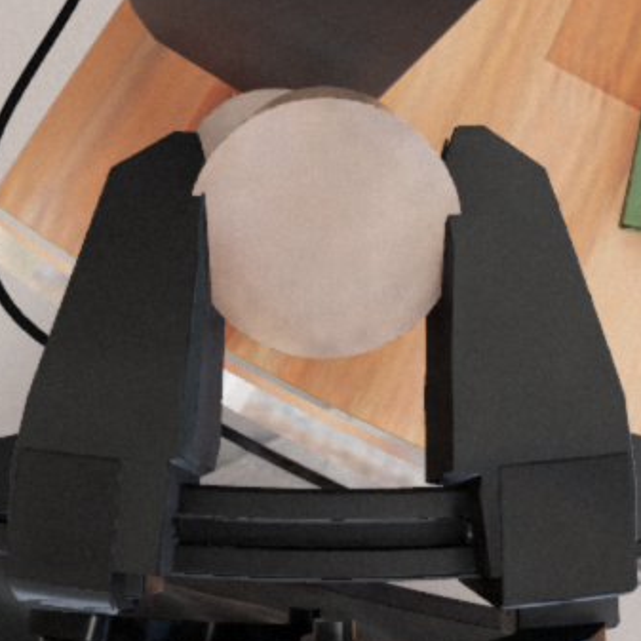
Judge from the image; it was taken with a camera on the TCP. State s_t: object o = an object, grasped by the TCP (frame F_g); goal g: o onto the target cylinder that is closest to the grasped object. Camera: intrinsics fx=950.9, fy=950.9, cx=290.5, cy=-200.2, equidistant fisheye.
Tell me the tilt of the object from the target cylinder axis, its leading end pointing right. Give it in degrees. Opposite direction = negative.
8
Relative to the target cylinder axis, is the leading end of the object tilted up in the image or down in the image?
up
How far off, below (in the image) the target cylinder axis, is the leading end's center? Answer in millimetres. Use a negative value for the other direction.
2.5
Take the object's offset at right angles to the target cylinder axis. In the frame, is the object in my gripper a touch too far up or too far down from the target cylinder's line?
down
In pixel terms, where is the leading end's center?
(324, 190)
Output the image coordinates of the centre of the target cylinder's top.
(276, 181)
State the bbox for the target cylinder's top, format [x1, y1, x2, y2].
[178, 87, 371, 276]
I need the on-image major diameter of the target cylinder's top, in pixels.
194 px
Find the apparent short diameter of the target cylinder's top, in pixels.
187 px
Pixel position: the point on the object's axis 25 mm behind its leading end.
(324, 223)
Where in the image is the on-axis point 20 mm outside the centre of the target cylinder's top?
(290, 168)
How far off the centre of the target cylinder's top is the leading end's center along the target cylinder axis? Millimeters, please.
Hard to tell from nearly end-on: about 3 to 19 mm. A look from the side would help.
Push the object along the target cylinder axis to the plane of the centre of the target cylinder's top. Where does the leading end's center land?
(309, 198)
